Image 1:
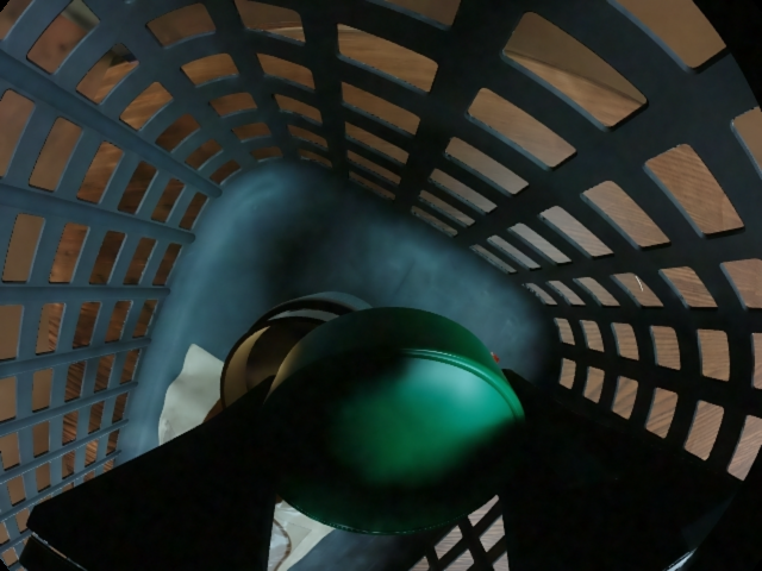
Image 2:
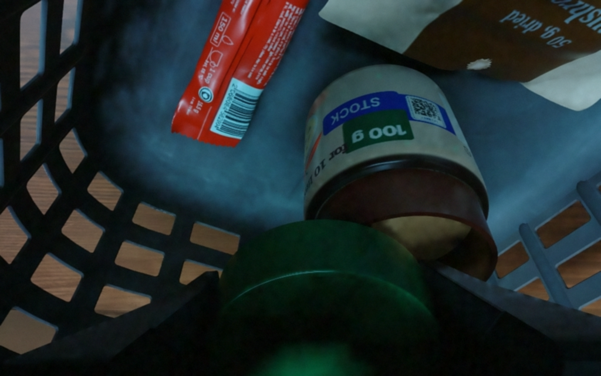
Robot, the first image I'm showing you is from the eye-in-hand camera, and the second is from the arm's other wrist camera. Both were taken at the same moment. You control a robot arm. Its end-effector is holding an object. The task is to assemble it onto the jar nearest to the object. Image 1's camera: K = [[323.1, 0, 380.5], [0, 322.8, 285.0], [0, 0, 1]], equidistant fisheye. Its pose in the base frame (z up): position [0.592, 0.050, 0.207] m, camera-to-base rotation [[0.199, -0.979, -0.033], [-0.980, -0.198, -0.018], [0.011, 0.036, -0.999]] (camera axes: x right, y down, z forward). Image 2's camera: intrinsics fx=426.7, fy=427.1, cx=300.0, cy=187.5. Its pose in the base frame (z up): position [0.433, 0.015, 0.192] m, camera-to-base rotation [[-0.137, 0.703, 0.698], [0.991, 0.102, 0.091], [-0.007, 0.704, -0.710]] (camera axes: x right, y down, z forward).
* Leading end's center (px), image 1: (389, 416)
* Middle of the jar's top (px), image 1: (301, 406)
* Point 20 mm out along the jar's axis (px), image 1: (285, 434)
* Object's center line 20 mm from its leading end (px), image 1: (392, 467)
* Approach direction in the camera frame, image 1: [-0.01, -0.04, 1.00]
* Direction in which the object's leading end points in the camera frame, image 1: [-0.01, -0.27, 0.96]
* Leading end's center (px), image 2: (321, 304)
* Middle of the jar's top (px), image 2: (404, 271)
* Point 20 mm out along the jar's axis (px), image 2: (415, 328)
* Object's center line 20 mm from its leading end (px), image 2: (323, 358)
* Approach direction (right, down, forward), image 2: [0.01, -0.70, 0.71]
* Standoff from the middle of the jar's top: 1.04 cm
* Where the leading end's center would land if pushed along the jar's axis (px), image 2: (320, 277)
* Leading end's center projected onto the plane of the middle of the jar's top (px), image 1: (388, 403)

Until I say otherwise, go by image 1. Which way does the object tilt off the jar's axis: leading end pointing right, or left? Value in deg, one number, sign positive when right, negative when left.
-3

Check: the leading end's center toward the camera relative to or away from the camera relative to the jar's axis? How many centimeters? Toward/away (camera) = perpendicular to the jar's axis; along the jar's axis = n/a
Toward, 0.86 cm

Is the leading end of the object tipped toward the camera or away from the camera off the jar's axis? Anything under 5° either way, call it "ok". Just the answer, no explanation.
Toward

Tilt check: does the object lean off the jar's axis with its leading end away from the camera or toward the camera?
Toward

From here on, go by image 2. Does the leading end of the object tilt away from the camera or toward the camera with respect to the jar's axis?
Away
